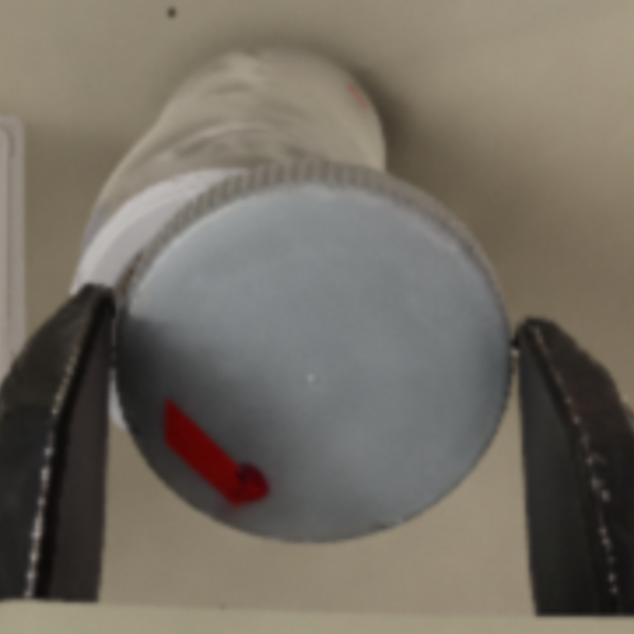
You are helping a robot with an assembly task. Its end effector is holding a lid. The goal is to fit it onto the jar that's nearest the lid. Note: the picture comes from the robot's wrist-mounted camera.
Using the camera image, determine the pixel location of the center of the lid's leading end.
[313, 348]

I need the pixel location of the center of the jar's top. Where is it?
[224, 334]

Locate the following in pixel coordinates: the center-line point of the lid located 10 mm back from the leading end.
[313, 380]

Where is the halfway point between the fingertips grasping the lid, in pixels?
[312, 326]

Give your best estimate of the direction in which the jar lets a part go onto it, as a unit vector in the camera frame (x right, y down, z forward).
[-0.05, -0.43, 0.90]

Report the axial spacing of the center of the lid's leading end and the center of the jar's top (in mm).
13.3 mm

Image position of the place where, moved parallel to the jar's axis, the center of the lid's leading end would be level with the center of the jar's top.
[315, 312]

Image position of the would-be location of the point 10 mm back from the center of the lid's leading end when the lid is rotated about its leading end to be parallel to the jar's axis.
[311, 379]

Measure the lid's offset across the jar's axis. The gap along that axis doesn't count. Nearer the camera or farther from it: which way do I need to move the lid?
Farther from it.
